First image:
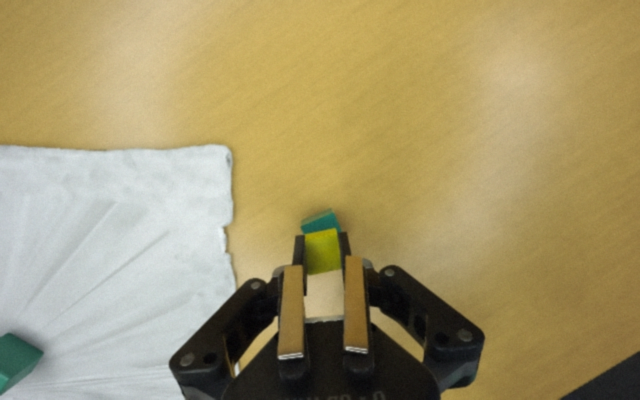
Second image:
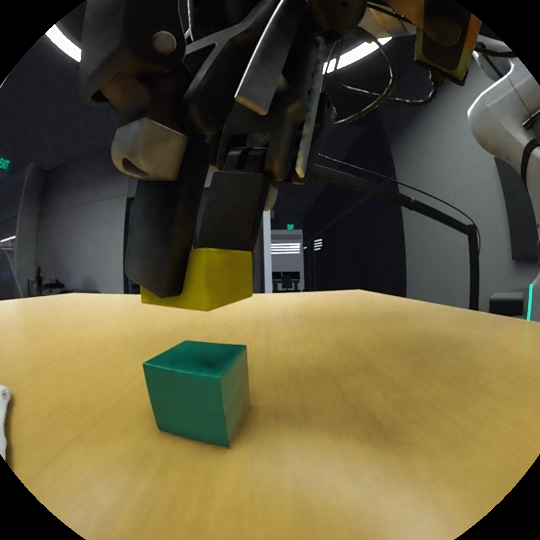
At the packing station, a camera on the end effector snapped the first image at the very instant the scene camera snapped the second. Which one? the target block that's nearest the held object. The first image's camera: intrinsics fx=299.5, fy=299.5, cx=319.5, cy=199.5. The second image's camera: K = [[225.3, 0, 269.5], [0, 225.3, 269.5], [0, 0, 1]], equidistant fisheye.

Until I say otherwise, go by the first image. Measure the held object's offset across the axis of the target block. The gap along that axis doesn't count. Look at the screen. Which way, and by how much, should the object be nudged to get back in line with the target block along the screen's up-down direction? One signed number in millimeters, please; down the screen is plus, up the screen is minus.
-4.9 mm
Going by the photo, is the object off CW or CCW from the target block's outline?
It's off 11° CW.
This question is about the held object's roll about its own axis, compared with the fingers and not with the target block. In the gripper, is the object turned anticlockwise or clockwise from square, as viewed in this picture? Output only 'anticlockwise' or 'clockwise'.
anticlockwise
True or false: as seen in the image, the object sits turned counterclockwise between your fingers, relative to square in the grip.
True
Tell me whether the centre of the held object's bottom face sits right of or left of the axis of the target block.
Left
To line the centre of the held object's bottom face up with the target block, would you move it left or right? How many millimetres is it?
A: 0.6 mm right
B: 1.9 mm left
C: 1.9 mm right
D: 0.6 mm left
C
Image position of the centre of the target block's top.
(323, 235)
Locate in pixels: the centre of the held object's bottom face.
(322, 248)
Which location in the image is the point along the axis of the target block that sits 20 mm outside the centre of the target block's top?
(324, 241)
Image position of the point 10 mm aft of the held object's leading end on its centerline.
(322, 252)
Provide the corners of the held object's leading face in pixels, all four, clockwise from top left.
(301, 234), (335, 227), (342, 261), (309, 267)
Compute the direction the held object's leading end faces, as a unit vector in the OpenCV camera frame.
[-0.01, -0.16, 0.99]
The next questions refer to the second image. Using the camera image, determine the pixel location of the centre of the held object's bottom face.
(198, 300)
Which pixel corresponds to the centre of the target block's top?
(198, 354)
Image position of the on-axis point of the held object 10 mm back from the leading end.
(197, 268)
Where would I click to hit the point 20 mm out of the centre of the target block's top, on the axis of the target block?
(193, 296)
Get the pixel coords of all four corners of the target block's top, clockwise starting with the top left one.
(140, 362), (185, 339), (247, 344), (219, 377)
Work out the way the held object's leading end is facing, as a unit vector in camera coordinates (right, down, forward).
[0.02, 1.00, 0.03]
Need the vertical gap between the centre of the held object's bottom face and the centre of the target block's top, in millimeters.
19.2 mm
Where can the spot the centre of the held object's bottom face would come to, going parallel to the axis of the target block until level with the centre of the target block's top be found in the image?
(203, 359)
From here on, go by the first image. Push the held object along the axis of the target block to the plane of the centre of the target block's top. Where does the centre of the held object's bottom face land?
(321, 241)
